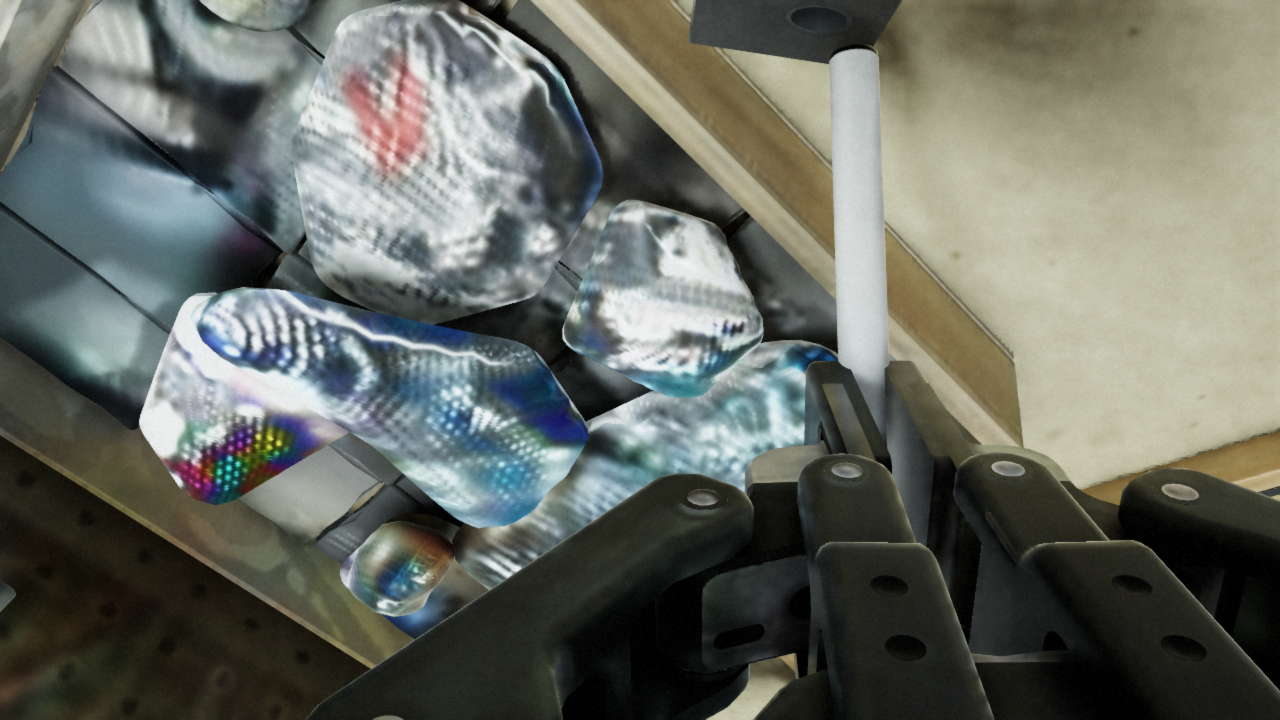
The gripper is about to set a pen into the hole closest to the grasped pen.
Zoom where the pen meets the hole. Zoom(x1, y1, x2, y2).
zoom(730, 0, 1010, 280)
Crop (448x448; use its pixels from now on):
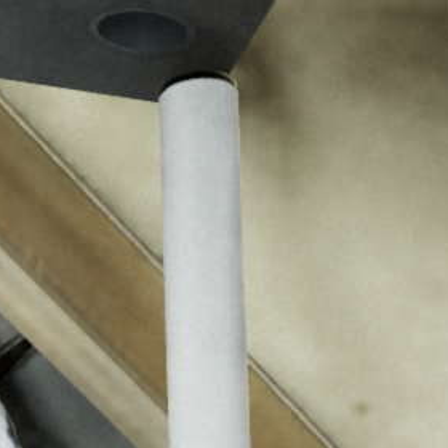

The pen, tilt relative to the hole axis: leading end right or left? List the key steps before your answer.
Leading end at [197, 84]
30 mm back along its center line: [206, 363]
If it were straight, that would be at [157, 362]
The difference has a component of 49.2 px right
At about 9.79 px/mm, that's 49.2 / 9.79 = 5.0 mm
Its tail end leans asin(5.0 / 30) = 10° that way, so its leading end points left
Final answer: Left

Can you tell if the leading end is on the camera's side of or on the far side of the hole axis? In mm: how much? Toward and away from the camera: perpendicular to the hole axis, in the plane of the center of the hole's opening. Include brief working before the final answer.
Leading end at [197, 84], hole at [142, 31]
Gap along the axis ≈ 3.3 mm
Pushed straight in, it lands at [202, 53]
Its miss has a component of 16.4 px away from the camera
Scale that way ≈ 4.0 px/mm
Offset = 16.4 / 4.0 = 4.1 mm
Final answer: 4.1 mm to the far side
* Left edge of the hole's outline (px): [97, 27]
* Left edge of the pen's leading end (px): [158, 86]
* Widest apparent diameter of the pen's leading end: 79 px
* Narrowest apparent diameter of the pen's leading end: 31 px
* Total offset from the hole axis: 7.6 mm
